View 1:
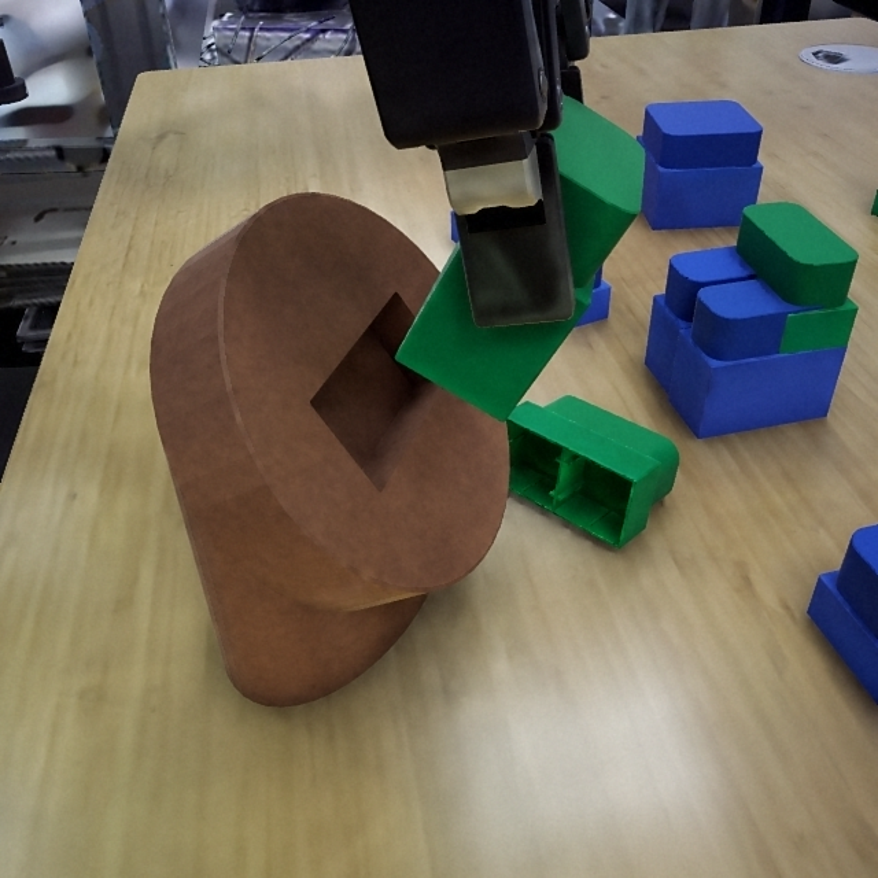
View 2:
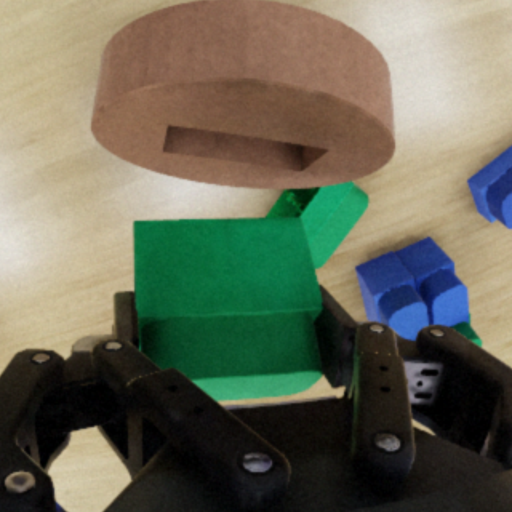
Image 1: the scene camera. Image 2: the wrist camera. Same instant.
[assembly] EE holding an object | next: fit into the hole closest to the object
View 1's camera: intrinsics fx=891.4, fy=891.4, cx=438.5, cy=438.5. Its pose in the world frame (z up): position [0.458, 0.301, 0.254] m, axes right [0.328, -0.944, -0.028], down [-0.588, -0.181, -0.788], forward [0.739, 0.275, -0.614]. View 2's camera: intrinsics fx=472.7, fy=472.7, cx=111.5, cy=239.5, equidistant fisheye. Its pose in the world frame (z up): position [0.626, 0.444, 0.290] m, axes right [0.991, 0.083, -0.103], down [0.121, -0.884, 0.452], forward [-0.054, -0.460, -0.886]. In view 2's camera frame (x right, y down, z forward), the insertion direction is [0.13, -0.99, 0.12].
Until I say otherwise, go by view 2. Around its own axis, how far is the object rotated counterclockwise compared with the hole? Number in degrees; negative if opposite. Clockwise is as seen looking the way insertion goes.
2
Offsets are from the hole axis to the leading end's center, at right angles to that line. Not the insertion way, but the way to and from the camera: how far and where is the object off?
8.7 mm too close to the camera
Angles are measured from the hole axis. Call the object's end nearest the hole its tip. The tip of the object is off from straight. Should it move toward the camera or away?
toward
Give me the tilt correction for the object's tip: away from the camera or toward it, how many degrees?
Toward the camera, 26°
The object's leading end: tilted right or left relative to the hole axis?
Left
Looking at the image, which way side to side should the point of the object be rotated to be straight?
Right
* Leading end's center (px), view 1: [472, 334]
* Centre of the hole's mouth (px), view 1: [388, 385]
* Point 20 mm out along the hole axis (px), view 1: [438, 363]
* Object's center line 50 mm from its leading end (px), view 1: [574, 177]
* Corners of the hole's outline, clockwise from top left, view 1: [396, 290], [453, 371], [380, 493], [308, 402]
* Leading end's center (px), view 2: [214, 242]
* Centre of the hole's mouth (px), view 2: [242, 150]
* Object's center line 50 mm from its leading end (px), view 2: [230, 366]
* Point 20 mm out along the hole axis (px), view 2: [239, 196]
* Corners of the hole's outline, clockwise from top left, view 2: [167, 125], [329, 149], [301, 171], [162, 152]
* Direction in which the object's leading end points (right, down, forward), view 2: [0.00, -0.83, 0.56]
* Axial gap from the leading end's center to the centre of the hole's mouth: 41.2 mm
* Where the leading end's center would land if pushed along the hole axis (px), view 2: [223, 141]
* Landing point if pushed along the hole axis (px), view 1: [363, 384]
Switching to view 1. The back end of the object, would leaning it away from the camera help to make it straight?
Yes
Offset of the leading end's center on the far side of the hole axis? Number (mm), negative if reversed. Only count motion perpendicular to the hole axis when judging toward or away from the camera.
-11.3
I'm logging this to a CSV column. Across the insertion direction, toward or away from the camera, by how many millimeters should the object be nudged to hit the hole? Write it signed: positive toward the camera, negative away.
-11.3
